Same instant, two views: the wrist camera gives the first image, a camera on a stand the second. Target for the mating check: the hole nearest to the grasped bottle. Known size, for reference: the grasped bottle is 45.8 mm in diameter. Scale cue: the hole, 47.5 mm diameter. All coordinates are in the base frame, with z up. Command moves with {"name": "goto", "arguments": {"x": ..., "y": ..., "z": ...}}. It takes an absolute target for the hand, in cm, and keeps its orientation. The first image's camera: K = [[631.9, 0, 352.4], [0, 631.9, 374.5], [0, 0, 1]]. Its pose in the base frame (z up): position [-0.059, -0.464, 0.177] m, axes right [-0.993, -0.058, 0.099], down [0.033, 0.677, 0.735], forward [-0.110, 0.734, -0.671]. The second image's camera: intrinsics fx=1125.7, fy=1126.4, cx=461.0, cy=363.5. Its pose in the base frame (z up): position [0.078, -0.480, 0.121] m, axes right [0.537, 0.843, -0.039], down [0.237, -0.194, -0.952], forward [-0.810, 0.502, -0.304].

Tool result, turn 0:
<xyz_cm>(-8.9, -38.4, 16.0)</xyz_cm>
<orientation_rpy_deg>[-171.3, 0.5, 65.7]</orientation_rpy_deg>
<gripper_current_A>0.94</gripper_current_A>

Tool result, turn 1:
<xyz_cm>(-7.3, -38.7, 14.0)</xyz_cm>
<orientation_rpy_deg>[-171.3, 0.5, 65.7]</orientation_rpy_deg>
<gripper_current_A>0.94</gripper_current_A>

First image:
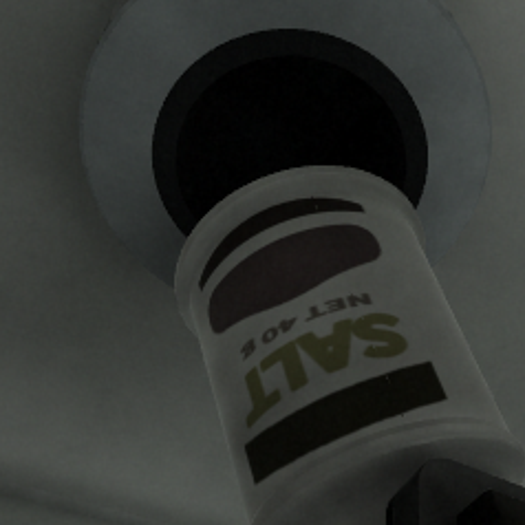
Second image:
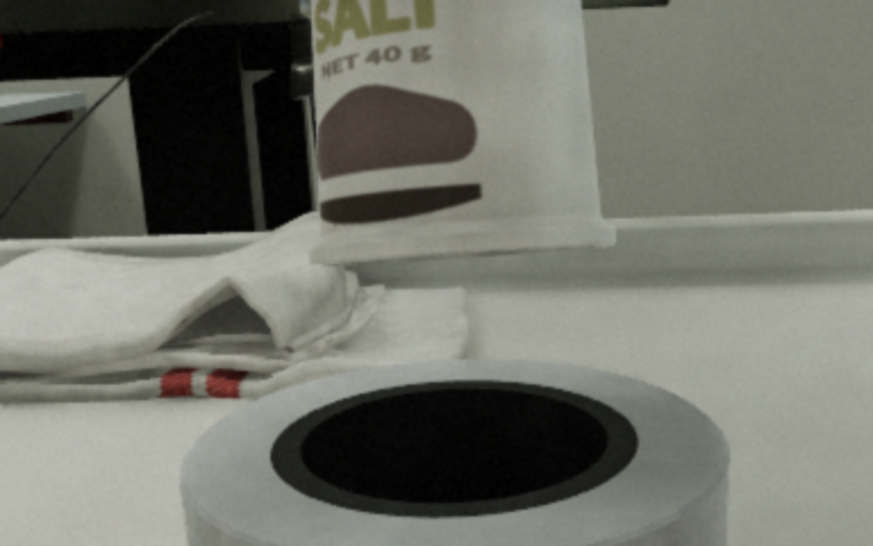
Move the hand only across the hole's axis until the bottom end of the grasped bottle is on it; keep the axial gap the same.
{"name": "goto", "arguments": {"x": -7.2, "y": -39.0, "z": 14.0}}

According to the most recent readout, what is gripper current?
0.94 A

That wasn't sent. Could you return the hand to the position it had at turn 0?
{"name": "goto", "arguments": {"x": -8.9, "y": -38.4, "z": 16.0}}
